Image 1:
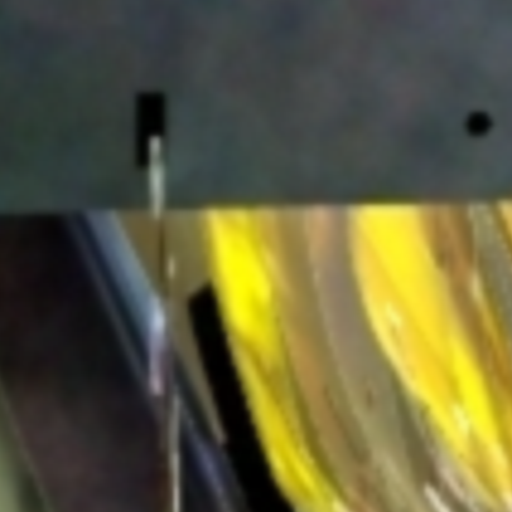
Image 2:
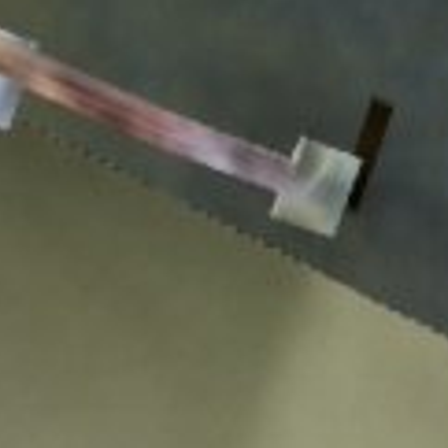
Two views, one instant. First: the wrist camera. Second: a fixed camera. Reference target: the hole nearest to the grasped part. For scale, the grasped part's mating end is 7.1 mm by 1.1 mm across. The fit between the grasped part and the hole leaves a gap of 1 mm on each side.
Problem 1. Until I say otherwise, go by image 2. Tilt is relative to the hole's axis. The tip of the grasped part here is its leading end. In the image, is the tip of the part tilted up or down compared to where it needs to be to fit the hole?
down
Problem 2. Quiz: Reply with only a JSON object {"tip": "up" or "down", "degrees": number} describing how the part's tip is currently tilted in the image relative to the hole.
{"tip": "down", "degrees": 3.2}
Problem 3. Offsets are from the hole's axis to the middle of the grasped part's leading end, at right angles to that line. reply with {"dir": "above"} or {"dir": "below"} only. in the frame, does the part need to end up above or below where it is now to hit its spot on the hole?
{"dir": "above"}
